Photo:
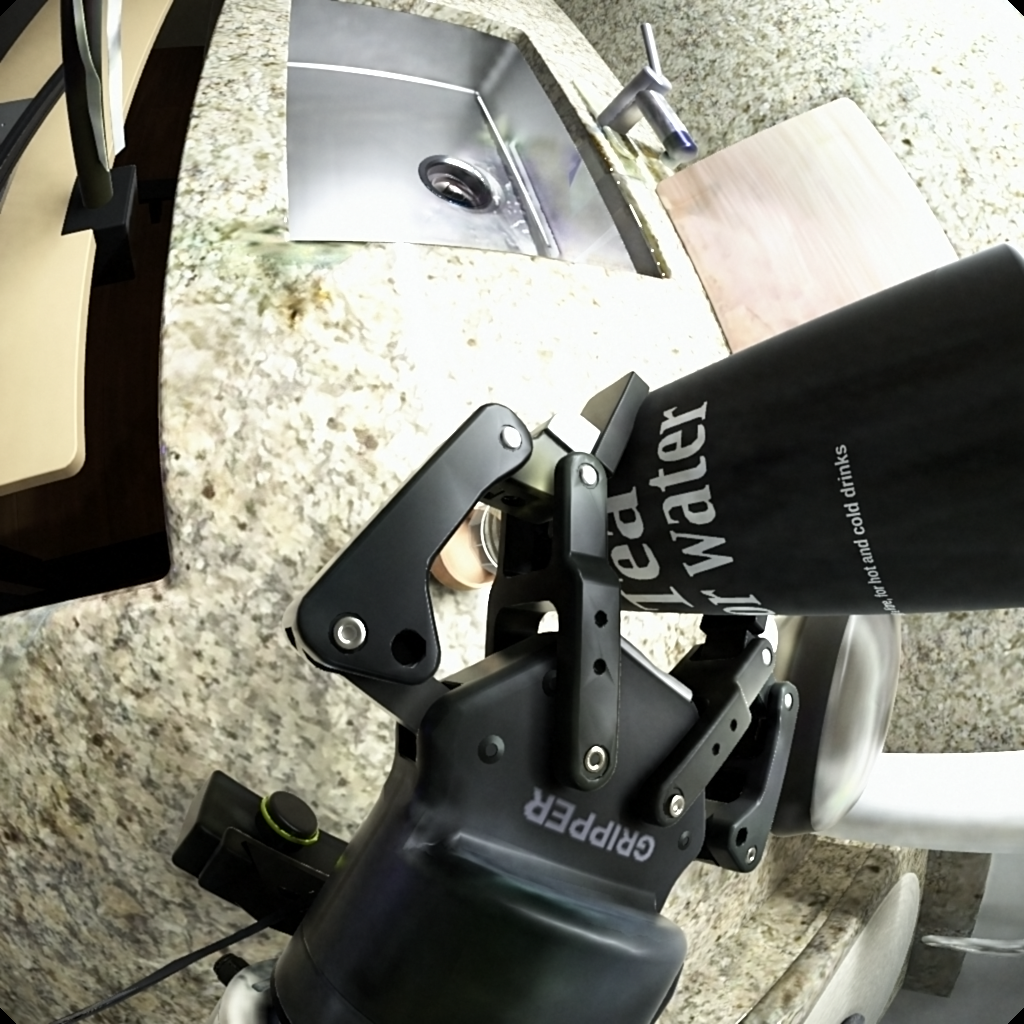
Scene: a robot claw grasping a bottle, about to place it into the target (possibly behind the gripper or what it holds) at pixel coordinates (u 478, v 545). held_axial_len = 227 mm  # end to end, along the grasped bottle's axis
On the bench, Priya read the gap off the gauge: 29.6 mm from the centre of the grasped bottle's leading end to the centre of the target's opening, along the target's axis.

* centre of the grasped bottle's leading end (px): (504, 535)
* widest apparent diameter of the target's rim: 76 px
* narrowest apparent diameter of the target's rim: 67 px
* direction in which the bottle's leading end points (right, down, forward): [-0.47, 0.13, 0.87]
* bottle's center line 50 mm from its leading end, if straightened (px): (562, 514)
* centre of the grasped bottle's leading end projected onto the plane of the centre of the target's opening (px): (479, 545)
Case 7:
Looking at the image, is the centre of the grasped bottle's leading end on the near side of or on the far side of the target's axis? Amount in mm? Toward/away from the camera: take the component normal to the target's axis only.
far side, 1 mm
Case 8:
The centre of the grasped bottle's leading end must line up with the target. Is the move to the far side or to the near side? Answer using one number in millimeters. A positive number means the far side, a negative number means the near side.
-1
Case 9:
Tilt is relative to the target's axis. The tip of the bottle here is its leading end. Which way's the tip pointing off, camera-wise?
Away from the camera.
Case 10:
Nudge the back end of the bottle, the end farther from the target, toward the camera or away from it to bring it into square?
Away from it
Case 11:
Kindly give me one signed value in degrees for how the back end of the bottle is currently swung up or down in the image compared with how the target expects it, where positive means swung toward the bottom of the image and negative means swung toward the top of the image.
+4°
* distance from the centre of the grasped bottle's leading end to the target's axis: 1 mm
